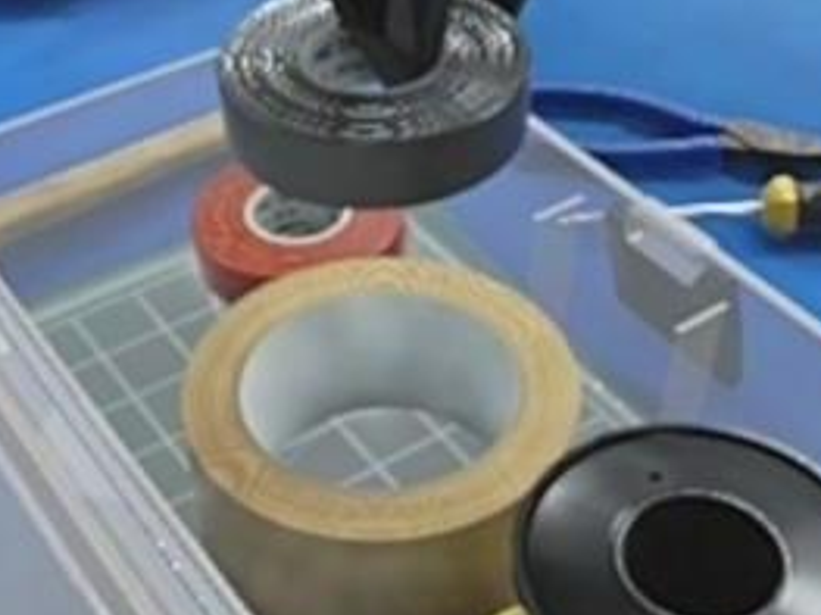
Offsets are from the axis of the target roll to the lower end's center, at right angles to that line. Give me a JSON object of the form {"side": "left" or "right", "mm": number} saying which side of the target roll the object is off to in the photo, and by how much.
{"side": "right", "mm": 1.3}
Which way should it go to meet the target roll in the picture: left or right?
Left
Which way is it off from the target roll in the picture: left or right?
Right
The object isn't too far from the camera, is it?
Yes, it is.
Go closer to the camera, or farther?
Closer.
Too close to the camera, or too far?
Too far.
